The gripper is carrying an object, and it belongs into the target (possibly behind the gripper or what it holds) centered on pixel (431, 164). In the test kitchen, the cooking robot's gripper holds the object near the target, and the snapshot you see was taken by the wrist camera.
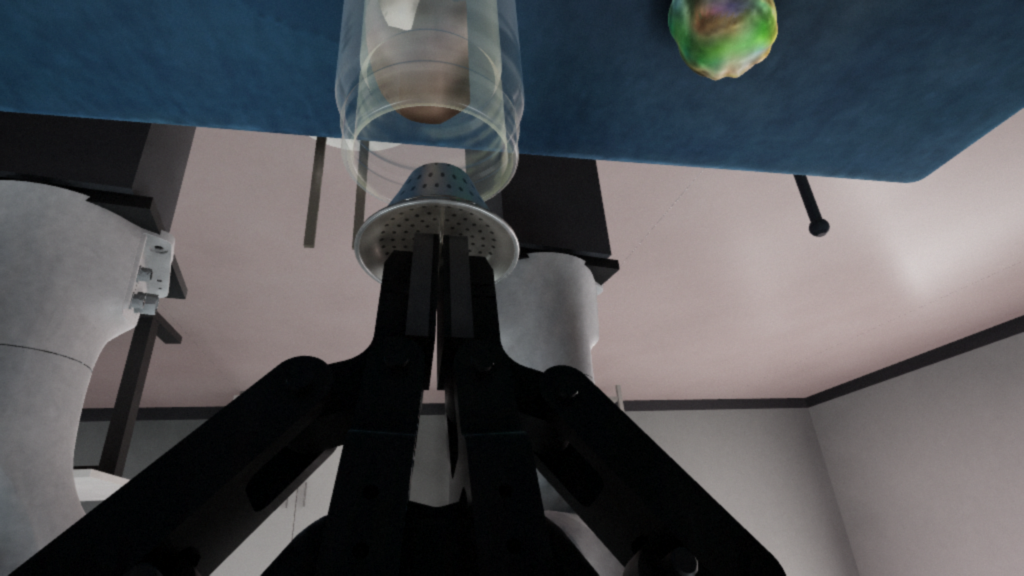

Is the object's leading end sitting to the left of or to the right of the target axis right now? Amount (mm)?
Right, 2.5 mm
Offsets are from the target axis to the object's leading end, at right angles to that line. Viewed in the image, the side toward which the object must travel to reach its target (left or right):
Left
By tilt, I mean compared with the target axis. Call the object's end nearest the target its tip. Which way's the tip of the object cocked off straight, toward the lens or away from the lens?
Away
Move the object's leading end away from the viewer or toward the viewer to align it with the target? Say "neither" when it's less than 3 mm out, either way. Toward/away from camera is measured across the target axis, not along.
neither
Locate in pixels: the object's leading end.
[439, 186]
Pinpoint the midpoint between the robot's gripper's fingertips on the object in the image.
[438, 274]
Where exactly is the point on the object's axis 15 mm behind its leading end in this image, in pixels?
[439, 223]
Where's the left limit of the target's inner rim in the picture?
[352, 161]
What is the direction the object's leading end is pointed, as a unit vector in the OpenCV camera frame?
[-0.06, -0.84, 0.54]
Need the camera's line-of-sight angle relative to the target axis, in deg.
51°
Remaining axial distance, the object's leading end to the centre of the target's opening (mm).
8.2 mm
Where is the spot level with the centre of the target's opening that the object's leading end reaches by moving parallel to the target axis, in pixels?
[439, 165]
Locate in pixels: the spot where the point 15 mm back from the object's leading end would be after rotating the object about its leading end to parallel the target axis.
[440, 226]
